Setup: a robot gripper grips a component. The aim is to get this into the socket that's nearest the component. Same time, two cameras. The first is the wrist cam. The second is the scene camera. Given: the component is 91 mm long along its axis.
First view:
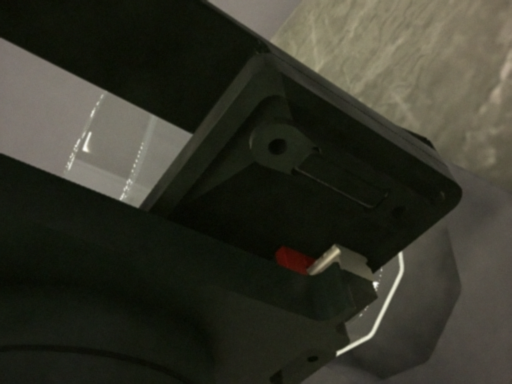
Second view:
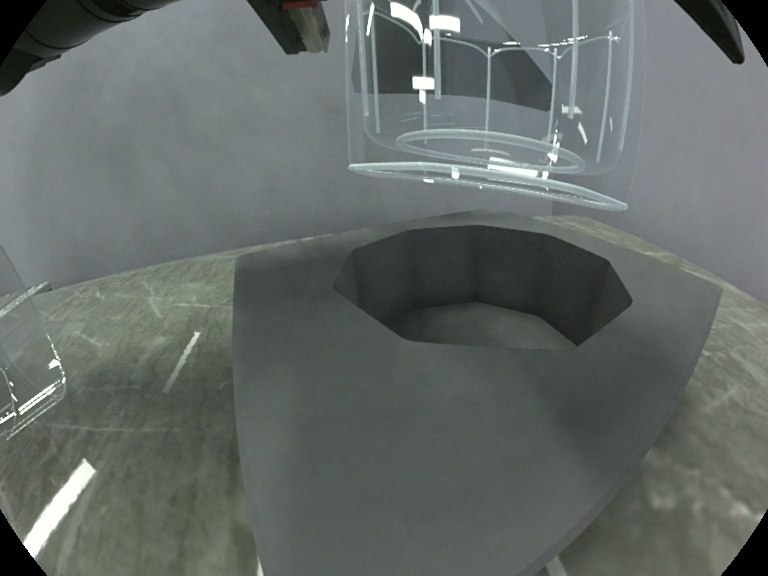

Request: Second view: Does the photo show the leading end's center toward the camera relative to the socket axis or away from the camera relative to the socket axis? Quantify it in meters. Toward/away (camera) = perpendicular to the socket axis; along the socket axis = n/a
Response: away, 0.0006 m

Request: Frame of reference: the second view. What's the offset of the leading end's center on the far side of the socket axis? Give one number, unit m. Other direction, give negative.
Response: 0.0006

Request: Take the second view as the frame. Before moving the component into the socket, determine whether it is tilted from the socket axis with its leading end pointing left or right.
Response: left

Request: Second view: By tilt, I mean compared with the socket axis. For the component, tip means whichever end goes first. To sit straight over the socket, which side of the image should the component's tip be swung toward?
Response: Right

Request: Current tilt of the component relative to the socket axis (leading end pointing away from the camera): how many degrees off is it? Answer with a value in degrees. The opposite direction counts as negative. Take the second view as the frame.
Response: -8
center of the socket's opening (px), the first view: (365, 280)
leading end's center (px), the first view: (334, 269)
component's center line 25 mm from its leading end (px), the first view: (279, 247)
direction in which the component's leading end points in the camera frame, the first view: [0.80, 0.36, 0.48]
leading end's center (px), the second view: (487, 187)
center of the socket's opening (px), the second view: (484, 261)
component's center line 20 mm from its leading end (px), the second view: (493, 105)
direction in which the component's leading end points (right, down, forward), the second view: [-0.07, 0.94, 0.33]
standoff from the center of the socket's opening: 0.0181 m
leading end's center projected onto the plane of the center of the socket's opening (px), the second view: (485, 260)
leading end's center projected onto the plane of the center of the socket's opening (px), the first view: (363, 280)
